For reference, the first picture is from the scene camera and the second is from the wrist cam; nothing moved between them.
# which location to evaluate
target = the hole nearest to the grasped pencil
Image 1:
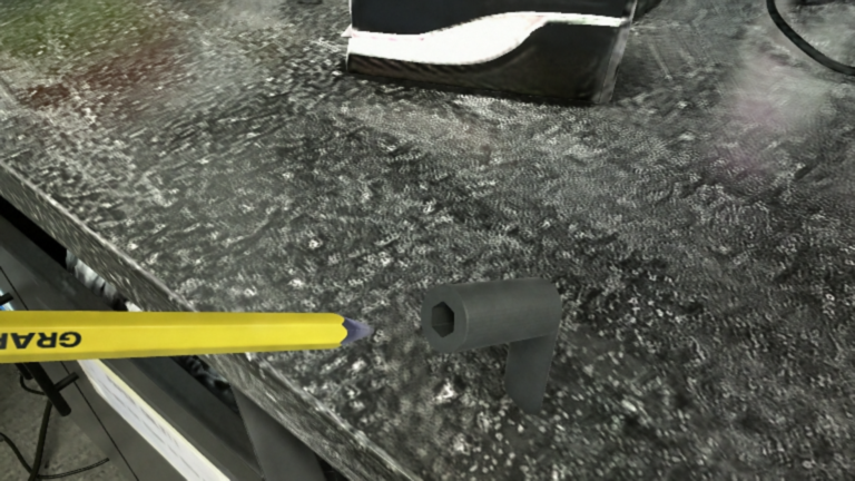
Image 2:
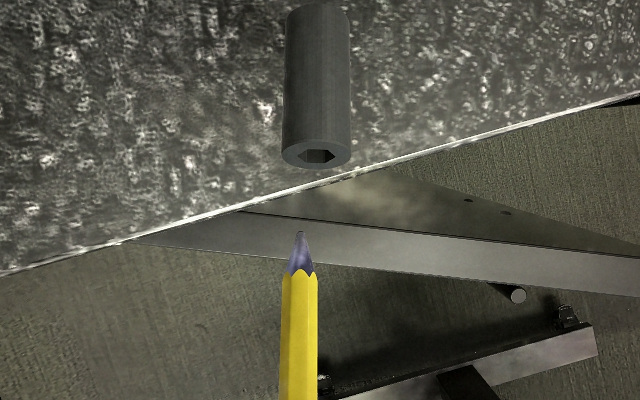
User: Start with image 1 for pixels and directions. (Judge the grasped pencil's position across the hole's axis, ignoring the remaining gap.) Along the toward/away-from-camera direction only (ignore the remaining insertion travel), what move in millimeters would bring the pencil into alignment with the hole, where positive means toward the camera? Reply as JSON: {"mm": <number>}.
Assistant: {"mm": 5}
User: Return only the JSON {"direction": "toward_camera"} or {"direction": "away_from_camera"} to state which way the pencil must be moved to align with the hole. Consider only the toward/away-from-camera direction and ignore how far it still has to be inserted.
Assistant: {"direction": "toward_camera"}
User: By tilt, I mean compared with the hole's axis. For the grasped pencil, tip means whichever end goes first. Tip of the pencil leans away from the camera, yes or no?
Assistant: Yes
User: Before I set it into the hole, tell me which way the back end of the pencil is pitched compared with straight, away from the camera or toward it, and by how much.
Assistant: Toward the camera by 5°
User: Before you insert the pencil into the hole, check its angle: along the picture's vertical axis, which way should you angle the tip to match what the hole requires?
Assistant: Up
